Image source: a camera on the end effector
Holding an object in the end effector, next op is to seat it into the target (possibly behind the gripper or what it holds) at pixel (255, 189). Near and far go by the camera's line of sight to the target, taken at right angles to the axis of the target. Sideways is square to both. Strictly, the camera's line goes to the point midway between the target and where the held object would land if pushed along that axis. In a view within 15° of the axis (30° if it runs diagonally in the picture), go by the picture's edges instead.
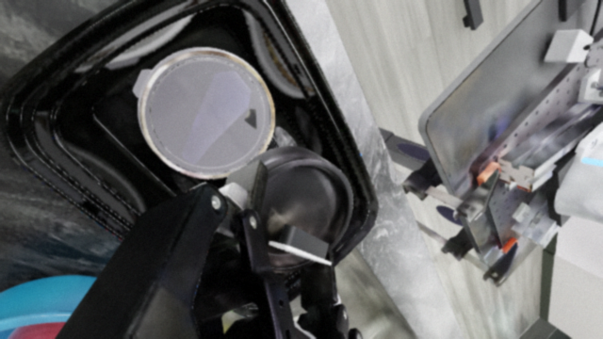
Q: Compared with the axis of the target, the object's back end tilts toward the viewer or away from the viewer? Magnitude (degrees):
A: 1.1° toward
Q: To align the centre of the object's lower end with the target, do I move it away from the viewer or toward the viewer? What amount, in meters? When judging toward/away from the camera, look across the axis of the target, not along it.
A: 0.0152 m toward
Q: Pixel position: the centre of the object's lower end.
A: (283, 200)
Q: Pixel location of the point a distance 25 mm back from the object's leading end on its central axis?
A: (298, 219)
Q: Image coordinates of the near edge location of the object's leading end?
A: (254, 156)
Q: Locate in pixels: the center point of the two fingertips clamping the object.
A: (286, 206)
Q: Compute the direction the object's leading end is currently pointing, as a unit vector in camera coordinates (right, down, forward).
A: [-0.41, -0.35, 0.84]
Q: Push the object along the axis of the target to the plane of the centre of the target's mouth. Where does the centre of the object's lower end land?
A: (280, 195)
